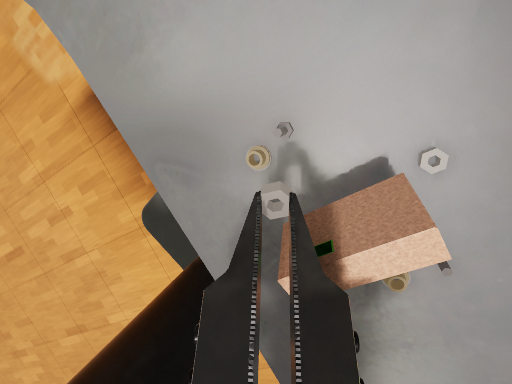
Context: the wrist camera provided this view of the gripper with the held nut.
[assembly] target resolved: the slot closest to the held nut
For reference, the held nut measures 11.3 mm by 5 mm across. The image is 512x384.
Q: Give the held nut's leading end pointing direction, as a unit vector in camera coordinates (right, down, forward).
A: [0.74, 0.57, 0.36]
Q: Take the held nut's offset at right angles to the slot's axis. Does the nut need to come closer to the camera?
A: No.
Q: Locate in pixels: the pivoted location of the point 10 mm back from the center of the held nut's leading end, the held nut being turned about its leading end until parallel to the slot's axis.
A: [273, 189]
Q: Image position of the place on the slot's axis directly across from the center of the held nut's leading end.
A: [285, 208]
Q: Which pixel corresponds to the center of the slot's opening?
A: [316, 251]
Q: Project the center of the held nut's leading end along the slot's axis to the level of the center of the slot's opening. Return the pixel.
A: [320, 255]
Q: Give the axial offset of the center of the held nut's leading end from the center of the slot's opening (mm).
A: 23.3
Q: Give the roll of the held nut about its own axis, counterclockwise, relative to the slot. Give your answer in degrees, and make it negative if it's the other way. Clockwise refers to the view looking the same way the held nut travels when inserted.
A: 1
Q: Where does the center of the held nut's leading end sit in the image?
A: [288, 211]
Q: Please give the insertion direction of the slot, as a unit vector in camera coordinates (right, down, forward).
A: [0.56, 0.74, 0.38]
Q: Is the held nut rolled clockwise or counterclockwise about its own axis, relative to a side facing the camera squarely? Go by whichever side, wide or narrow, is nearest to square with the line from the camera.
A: Clockwise
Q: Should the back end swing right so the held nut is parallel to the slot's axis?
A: Yes
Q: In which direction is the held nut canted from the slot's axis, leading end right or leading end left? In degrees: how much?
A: 14° right
